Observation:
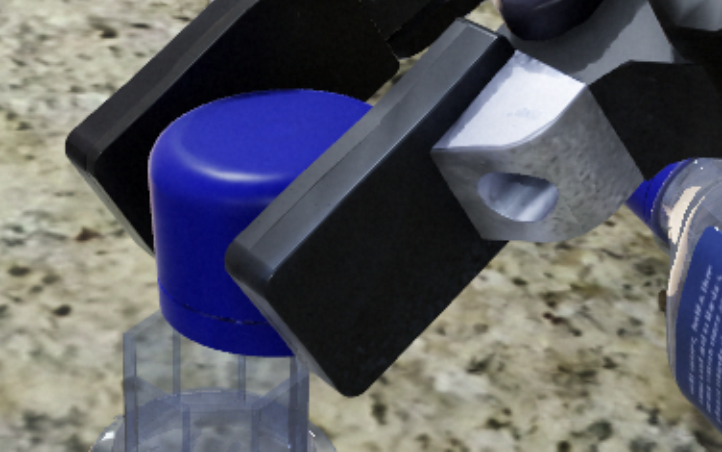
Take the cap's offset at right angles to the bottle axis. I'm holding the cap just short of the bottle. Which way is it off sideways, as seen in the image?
Right.

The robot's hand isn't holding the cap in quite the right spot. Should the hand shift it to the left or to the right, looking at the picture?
It should shift it to the left.

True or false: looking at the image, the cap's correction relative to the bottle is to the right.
False

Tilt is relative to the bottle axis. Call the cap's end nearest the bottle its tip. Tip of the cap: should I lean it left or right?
Left.

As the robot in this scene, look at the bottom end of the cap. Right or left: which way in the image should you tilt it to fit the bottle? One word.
left

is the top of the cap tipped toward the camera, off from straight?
no

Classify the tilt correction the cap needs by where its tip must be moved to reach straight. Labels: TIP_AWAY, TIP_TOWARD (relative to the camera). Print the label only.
TIP_AWAY

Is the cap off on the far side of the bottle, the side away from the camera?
No

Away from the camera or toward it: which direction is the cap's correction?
Away from the camera.
